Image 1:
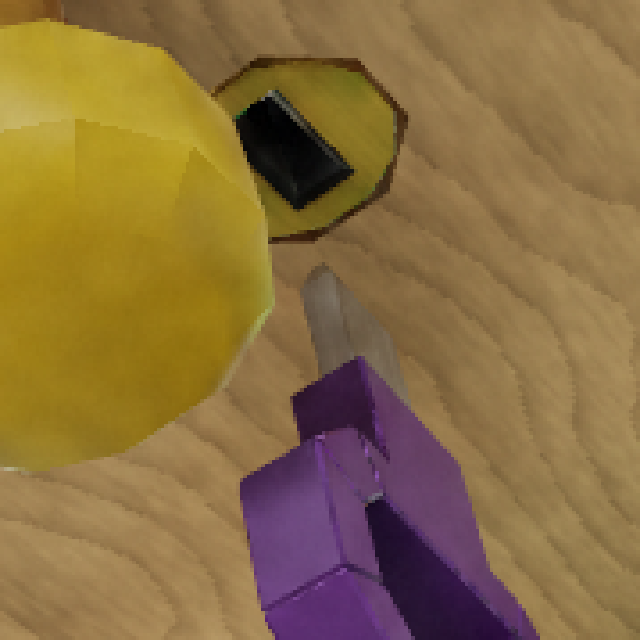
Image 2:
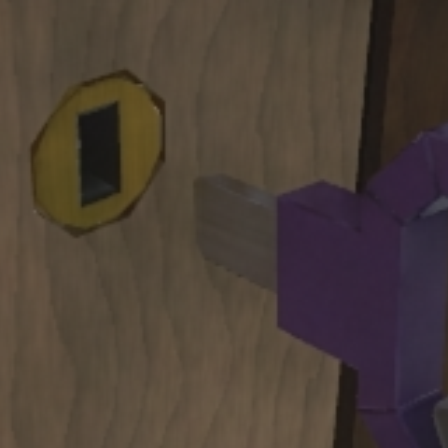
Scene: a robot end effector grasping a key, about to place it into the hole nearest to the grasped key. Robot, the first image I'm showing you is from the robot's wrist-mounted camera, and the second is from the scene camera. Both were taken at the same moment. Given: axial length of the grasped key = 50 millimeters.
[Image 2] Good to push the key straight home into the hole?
Not yet. Tilt the key's tail end 4.3° down in the image and 5.7° farther from the camera, pivoting on its leading end. Then push it straight in.
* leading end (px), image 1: (341, 295)
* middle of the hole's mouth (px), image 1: (285, 152)
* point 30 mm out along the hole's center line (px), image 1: (383, 420)
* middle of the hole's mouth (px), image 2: (99, 154)
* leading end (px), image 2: (198, 210)
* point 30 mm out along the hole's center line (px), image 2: (281, 262)
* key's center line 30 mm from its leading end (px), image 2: (415, 307)
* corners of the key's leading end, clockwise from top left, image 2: (188, 175), (206, 169), (208, 243), (191, 249)
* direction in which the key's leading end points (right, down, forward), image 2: [-0.54, -0.33, 0.77]
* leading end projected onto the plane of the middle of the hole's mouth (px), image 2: (101, 152)
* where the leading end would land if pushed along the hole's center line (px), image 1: (288, 149)

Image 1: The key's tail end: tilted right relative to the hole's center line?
no
